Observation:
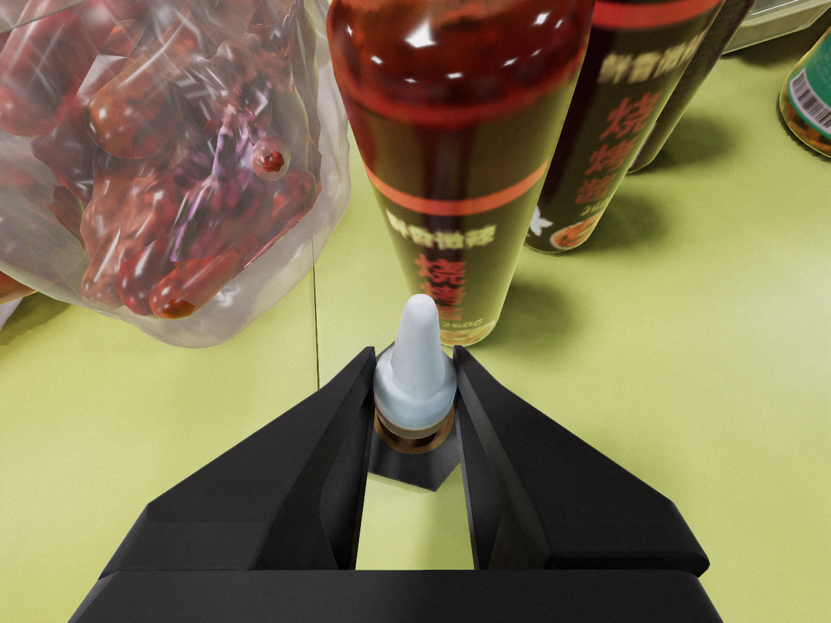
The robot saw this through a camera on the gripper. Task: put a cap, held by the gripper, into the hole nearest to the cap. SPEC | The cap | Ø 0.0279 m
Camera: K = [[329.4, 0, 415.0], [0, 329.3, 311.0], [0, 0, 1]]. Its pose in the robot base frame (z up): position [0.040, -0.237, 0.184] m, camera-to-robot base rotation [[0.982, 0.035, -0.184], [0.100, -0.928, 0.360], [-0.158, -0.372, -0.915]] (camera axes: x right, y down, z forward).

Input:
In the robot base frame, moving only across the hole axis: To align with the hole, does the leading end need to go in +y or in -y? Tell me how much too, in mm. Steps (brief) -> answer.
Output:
Move right ≈ 1.7 mm, along [0.94, 0.07, -0.32]
Move down in the image ≈ 0.3 mm, along [0.12, -0.98, 0.14]
y: 1.7 × 0.07 + 0.3 × -0.98 = -0.2 mm
Answer: 0.2 mm -y
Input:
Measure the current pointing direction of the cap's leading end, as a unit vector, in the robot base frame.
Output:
[-0.17, -0.25, -0.95]
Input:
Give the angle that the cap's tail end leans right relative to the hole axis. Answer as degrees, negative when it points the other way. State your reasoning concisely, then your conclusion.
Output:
Leading end at (413, 400)
50 mm back along its center line: (420, 325)
If it were straight, that would be at (448, 343)
The difference has a component of 27.0 px left
At about 4.08 px/mm, that's 27.0 / 4.08 = 6.6 mm
Its tail end leans asin(6.6 / 50) = 8° that way, so its leading end points right
Answer: -8
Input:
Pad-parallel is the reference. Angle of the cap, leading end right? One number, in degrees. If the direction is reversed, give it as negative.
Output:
-3
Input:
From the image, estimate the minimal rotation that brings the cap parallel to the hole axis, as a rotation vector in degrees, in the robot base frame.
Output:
[4, 8, -3]
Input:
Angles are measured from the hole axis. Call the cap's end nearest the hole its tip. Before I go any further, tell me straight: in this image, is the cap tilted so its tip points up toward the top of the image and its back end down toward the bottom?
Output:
No
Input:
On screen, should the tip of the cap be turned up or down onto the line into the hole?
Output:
up
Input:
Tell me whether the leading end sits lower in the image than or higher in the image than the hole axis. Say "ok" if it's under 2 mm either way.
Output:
ok
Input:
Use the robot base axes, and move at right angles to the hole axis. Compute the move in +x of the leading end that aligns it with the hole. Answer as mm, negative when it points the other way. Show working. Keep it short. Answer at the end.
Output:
Move right ≈ 1.7 mm, along [0.94, 0.07, -0.32]
Move down in the image ≈ 0.3 mm, along [0.12, -0.98, 0.14]
x: 1.7 × 0.94 + 0.3 × 0.12 = 1.6 mm
Answer: 1.6
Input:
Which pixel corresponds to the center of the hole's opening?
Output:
(413, 408)
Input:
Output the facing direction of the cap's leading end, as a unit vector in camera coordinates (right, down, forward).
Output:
[-0.04, 0.58, 0.81]
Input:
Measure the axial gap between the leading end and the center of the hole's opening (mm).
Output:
10.7
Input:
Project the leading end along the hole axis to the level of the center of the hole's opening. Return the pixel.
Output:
(408, 407)
